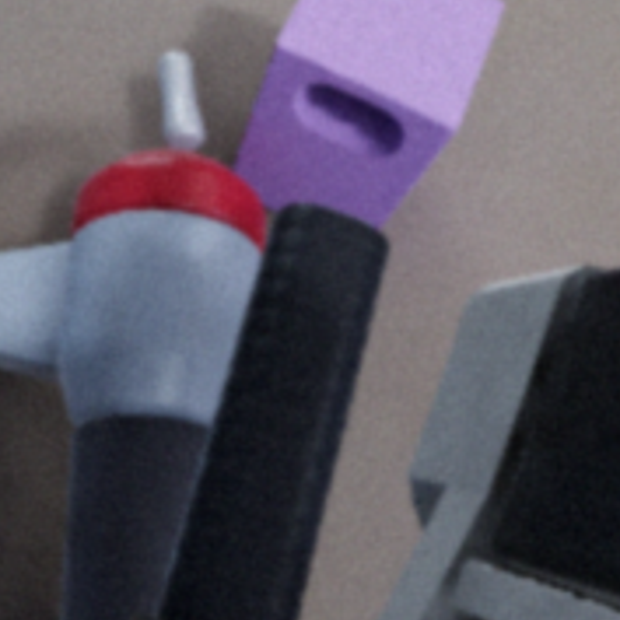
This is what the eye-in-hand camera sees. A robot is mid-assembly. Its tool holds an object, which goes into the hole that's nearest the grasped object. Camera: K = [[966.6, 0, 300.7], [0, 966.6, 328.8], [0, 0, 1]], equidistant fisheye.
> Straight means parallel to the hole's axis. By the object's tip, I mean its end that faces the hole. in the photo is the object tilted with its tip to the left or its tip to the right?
left
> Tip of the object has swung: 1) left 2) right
1
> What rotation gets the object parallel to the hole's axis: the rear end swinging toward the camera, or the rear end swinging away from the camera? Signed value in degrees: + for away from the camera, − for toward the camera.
11
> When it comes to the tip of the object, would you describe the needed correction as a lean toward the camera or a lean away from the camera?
Toward
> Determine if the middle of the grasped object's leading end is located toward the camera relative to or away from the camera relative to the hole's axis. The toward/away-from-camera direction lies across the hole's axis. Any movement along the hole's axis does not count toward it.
Toward
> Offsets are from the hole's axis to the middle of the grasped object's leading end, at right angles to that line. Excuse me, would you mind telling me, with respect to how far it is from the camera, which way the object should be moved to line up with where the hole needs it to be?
Farther from the camera
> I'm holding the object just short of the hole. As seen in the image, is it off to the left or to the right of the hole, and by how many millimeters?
To the right, 7.4 mm
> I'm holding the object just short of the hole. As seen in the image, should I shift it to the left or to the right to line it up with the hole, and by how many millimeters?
To the left, 7.4 mm
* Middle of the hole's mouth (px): (348, 121)
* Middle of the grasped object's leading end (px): (330, 233)
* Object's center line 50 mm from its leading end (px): (281, 415)
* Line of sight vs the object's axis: 54°
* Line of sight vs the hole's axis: 58°
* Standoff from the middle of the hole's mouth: 36.8 mm
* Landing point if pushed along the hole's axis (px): (381, 116)
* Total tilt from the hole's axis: 12°
